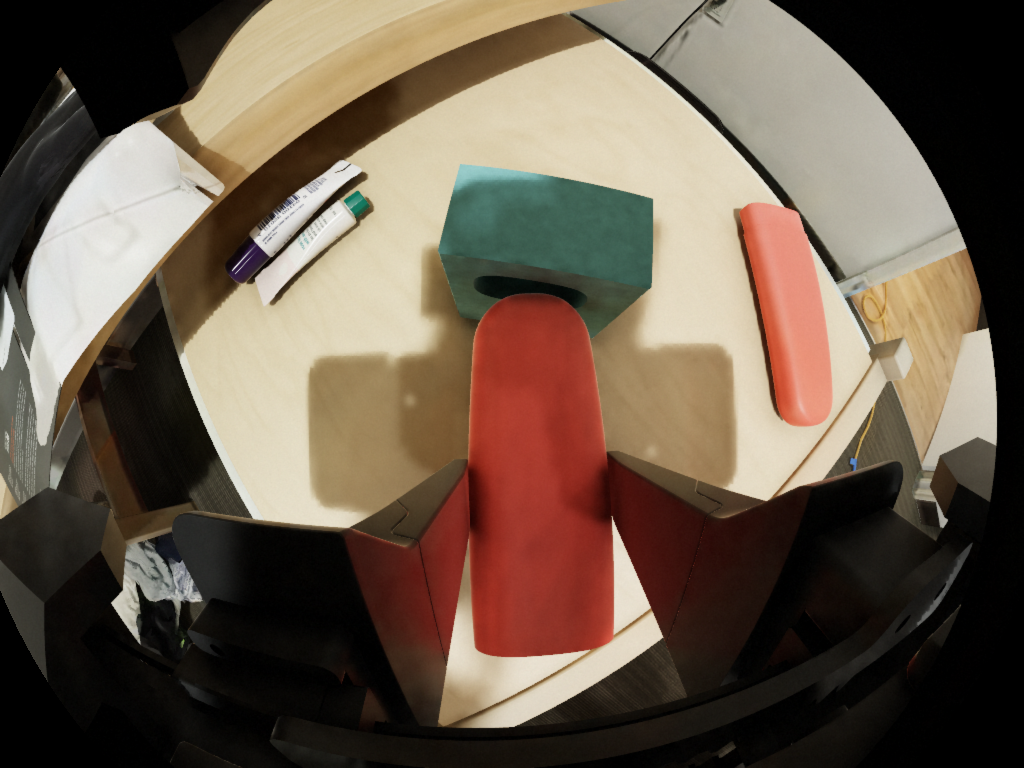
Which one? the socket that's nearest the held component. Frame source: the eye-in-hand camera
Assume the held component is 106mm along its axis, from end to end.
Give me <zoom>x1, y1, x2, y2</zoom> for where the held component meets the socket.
<zoom>200, 218, 750, 768</zoom>
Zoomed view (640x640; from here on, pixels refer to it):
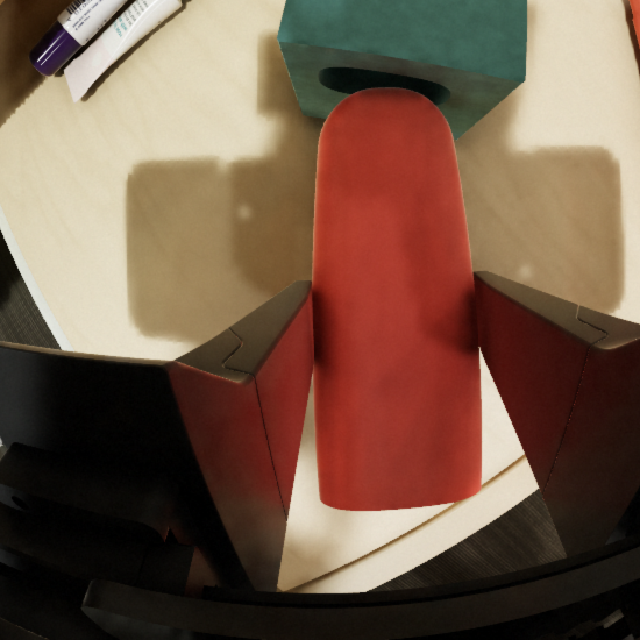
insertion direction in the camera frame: [0.15, -0.98, 0.10]
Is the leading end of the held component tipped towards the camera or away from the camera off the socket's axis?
away
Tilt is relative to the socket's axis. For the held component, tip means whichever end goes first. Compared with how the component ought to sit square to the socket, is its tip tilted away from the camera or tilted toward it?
Away from the camera
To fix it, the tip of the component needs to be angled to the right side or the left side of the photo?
It needs to be angled to the right side.
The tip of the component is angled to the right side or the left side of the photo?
It is angled to the left side.
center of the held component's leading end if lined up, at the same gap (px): (382, 96)
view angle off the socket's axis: 70°
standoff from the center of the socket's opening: 3 mm
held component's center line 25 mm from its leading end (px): (388, 186)
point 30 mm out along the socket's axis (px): (367, 196)
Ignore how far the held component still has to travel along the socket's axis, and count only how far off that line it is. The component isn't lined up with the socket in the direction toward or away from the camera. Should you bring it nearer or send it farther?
Farther
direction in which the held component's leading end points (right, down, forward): [-0.04, -0.98, 0.17]
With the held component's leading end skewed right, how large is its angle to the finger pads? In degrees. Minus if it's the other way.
0
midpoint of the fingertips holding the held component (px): (387, 297)
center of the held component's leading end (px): (382, 93)
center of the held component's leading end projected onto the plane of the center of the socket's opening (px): (384, 84)
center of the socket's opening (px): (383, 87)
